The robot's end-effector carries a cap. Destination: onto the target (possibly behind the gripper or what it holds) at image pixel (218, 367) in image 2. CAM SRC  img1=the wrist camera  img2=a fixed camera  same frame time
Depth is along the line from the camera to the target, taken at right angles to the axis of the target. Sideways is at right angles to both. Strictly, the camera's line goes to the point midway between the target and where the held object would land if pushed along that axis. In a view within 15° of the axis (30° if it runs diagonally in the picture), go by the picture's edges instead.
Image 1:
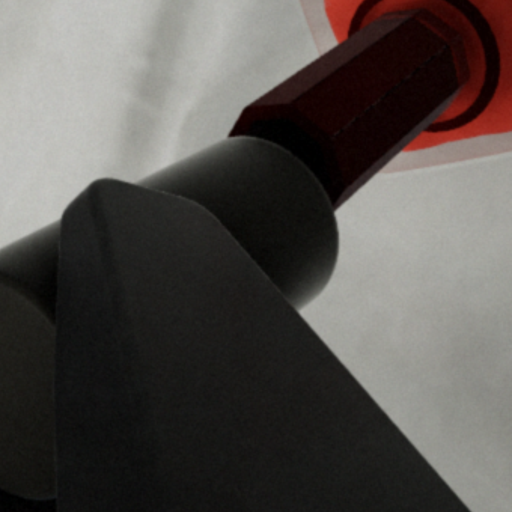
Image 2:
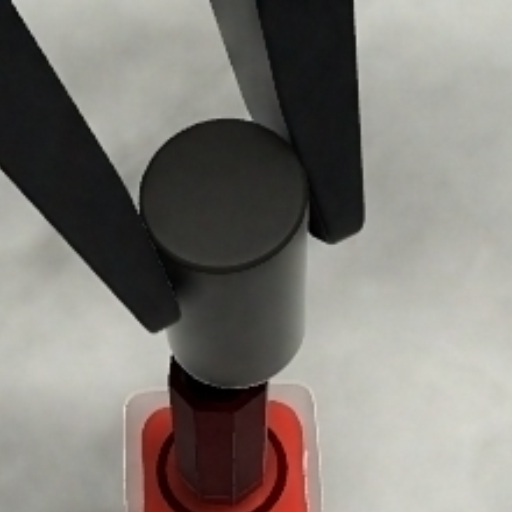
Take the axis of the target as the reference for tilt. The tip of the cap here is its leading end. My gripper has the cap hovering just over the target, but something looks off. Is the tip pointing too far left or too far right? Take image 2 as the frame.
Too far right.

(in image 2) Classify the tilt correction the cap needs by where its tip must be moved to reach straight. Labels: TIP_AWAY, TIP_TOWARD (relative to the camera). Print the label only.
TIP_TOWARD

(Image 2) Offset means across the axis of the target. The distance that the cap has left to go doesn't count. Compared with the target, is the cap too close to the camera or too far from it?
Too far

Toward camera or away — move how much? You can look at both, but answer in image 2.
3.9 mm toward the camera.

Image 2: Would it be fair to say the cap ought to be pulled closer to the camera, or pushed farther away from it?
pulled

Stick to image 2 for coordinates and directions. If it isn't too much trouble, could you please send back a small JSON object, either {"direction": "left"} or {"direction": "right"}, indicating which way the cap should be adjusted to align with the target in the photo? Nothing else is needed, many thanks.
{"direction": "left"}

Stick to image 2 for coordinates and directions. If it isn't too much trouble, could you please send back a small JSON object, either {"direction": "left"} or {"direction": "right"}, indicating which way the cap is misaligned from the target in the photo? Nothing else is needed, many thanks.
{"direction": "right"}
